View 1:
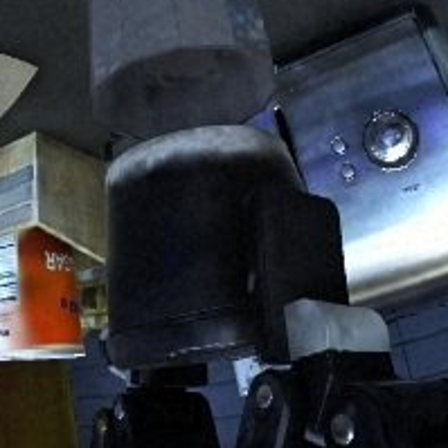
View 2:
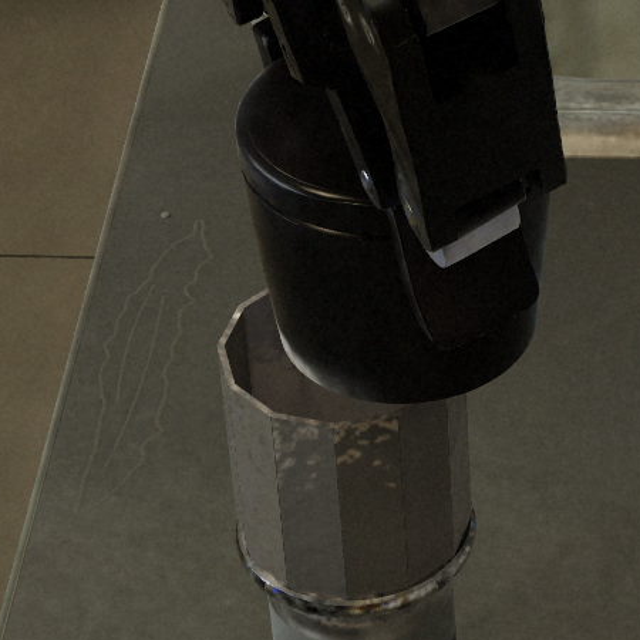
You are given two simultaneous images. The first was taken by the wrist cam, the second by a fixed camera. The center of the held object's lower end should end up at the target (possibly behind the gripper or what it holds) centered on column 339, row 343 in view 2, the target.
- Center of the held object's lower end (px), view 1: (197, 167)
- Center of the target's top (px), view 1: (186, 100)
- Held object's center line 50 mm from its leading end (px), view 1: (232, 347)
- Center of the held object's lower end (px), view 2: (408, 324)
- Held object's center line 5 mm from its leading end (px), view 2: (406, 304)
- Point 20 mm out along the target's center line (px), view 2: (333, 266)
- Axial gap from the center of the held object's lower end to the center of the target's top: 12.0 mm
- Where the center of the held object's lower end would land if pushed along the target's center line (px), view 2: (410, 370)
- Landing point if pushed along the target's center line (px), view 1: (191, 129)
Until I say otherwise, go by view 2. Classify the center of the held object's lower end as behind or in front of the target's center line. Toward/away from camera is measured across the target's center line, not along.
In front
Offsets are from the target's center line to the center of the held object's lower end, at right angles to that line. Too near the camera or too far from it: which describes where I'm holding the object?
Too near the camera.
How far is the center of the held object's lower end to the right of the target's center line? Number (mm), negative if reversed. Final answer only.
13.7
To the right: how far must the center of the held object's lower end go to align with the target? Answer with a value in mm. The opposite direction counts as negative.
-13.7
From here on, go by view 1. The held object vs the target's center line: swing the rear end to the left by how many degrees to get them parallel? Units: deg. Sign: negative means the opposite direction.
0
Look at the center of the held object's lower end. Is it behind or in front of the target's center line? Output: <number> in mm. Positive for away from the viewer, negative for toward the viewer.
16.8
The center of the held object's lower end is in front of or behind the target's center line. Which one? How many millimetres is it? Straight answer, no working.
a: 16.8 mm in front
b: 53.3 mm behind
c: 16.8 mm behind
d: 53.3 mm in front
c
